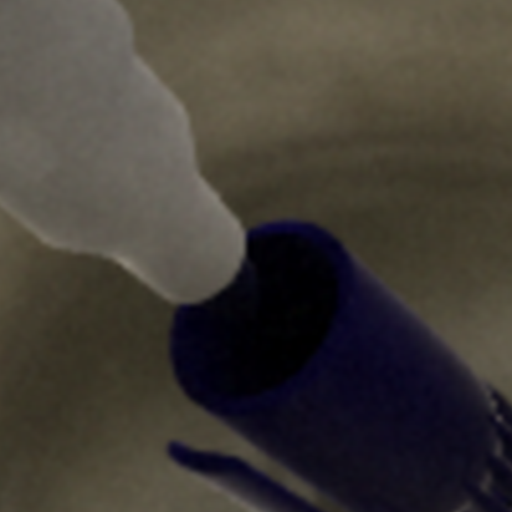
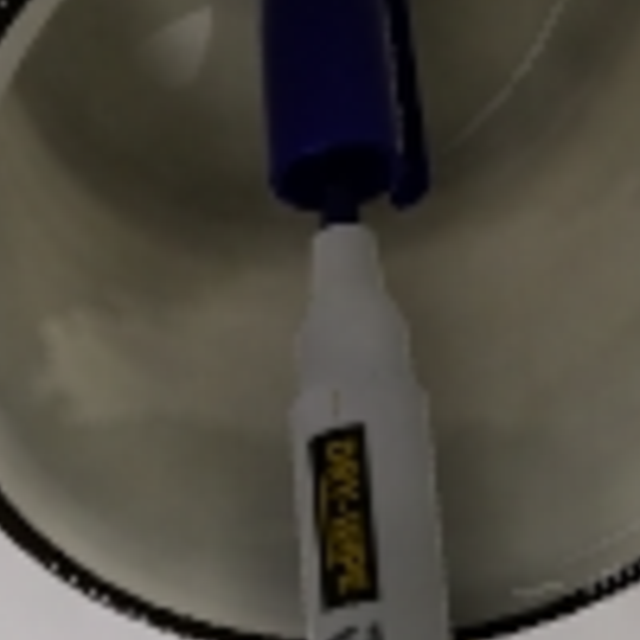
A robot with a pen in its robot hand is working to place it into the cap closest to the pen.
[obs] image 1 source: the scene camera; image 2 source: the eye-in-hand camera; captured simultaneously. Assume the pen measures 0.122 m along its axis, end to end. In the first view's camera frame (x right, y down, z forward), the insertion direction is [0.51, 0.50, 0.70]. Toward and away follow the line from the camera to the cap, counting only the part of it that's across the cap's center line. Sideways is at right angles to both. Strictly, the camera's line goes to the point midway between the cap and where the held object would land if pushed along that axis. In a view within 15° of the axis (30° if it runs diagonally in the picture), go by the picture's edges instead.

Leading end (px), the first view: [251, 309]
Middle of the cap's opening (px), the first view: [258, 313]
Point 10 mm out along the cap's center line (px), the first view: [179, 249]
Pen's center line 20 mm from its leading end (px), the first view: [101, 162]
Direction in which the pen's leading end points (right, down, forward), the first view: [0.45, 0.53, 0.72]
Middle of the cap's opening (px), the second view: [336, 177]
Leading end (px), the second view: [337, 184]
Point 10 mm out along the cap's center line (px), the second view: [344, 257]
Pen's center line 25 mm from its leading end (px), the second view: [355, 379]
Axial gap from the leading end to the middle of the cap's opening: 0.8 mm
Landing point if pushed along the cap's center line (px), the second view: [337, 177]
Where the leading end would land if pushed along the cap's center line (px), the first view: [258, 314]
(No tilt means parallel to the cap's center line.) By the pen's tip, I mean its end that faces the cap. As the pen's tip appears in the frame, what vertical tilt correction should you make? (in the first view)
Tip tilted up
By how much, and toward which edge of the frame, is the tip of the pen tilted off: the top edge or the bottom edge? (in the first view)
3.6° toward the bottom edge
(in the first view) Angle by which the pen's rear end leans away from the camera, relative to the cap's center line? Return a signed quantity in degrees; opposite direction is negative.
-1.9
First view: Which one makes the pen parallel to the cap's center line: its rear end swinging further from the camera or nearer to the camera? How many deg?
1.9° further
